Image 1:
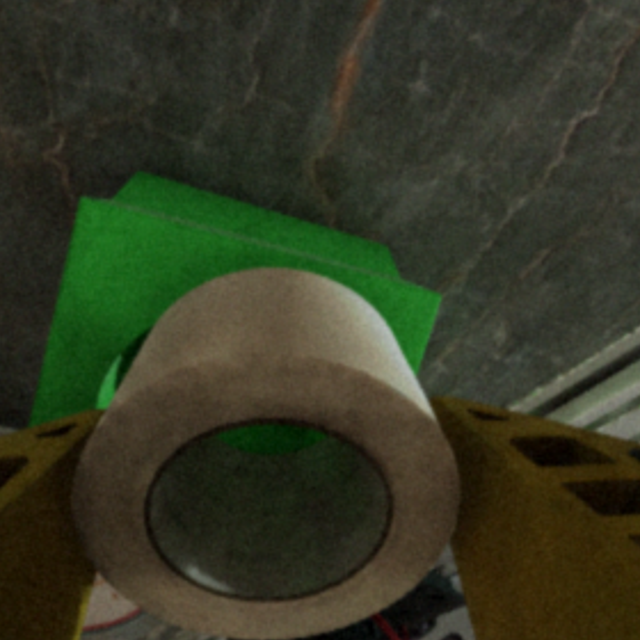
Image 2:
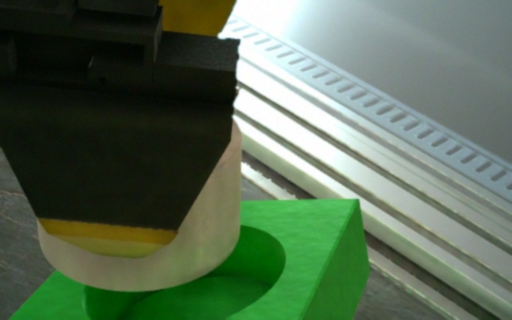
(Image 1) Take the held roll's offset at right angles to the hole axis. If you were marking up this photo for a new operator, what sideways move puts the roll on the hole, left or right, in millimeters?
Left, 13.8 mm

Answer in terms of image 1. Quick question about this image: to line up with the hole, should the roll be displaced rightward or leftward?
It should be displaced leftward.

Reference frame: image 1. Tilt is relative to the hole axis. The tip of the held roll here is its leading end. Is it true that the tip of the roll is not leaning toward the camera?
No

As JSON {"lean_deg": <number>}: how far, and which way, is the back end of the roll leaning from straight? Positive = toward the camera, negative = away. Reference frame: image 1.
{"lean_deg": -11.7}

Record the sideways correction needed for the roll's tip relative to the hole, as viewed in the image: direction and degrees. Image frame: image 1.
Left, 8.2°

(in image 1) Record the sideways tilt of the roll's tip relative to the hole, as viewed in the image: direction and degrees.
Right, 8.2°

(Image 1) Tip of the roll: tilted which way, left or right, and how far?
8.2° to the right

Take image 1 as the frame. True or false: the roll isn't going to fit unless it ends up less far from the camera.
False

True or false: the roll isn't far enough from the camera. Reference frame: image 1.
True
